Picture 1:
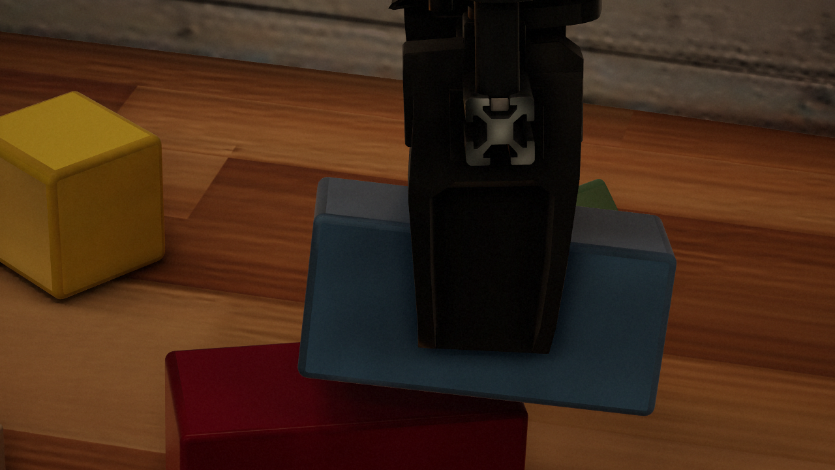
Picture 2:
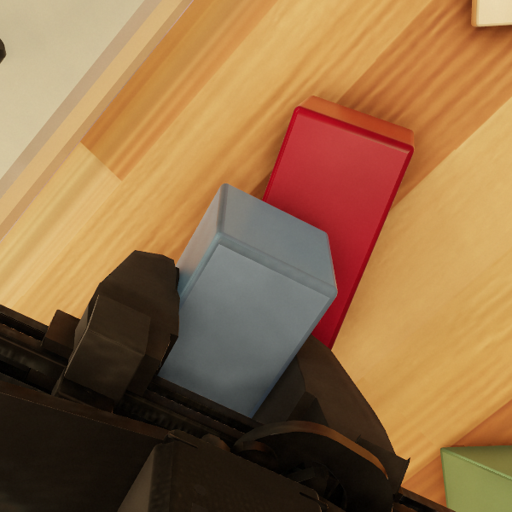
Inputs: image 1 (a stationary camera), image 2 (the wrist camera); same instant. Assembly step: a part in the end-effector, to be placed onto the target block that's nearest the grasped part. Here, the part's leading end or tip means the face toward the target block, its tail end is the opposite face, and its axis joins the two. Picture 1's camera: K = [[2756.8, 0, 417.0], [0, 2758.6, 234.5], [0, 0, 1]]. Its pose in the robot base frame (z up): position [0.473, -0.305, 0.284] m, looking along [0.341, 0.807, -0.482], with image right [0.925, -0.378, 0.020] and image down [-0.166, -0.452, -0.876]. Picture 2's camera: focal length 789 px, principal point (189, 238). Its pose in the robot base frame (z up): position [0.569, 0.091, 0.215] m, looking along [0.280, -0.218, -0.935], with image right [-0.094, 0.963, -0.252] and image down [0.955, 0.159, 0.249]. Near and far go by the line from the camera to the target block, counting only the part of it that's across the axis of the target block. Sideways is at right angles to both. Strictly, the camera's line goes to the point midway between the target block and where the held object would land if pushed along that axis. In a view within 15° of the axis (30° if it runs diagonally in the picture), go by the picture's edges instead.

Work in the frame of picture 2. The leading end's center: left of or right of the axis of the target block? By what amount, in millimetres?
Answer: 12 mm left
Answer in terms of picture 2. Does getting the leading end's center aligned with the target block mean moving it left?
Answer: no
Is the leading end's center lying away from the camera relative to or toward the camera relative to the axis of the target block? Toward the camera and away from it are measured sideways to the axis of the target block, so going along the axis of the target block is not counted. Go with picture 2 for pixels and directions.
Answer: away
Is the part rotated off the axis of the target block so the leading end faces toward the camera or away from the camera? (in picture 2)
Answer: toward
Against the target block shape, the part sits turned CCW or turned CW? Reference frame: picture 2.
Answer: CW
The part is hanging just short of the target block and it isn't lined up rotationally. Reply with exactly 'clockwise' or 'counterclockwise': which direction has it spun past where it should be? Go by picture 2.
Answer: clockwise
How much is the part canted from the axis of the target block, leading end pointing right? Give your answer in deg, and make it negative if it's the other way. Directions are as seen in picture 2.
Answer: -14
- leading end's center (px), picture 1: (473, 373)
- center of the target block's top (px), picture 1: (343, 379)
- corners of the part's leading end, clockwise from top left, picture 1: (301, 330), (639, 369), (653, 419), (296, 378)
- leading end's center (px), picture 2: (216, 304)
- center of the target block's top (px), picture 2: (309, 244)
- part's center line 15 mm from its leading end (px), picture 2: (213, 338)
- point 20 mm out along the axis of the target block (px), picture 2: (299, 267)
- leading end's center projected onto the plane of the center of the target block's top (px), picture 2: (224, 292)
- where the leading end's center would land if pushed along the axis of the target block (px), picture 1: (471, 417)
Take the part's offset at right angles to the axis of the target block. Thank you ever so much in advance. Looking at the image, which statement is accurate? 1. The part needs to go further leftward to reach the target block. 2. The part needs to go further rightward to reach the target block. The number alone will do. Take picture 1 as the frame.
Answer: 1
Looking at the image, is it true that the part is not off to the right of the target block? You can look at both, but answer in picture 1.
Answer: No
